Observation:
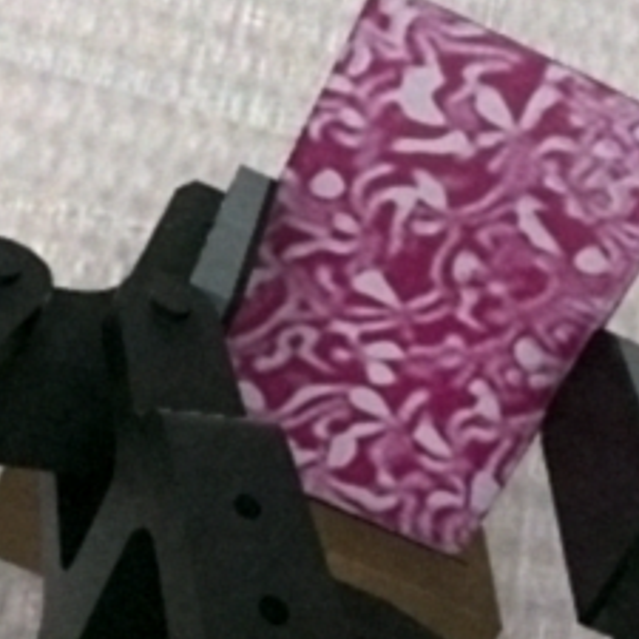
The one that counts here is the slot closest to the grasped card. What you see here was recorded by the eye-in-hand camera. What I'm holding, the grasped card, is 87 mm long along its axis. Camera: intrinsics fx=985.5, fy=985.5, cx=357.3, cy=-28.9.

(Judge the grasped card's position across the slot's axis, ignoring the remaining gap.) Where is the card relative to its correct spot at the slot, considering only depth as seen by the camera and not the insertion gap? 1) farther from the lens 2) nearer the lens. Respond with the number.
2
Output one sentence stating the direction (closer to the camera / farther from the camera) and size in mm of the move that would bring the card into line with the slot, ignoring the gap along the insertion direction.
Move it 2.7 mm farther from the camera.
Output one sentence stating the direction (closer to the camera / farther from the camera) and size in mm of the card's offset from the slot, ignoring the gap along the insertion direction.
The card is 2.7 mm closer to the camera.
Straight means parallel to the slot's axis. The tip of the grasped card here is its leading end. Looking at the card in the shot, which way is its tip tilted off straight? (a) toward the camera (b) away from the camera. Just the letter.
b
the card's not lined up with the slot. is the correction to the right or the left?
to the left
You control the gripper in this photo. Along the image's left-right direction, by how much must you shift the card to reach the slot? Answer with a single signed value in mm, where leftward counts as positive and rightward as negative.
+4.3 mm
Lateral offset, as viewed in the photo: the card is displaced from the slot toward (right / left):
Right
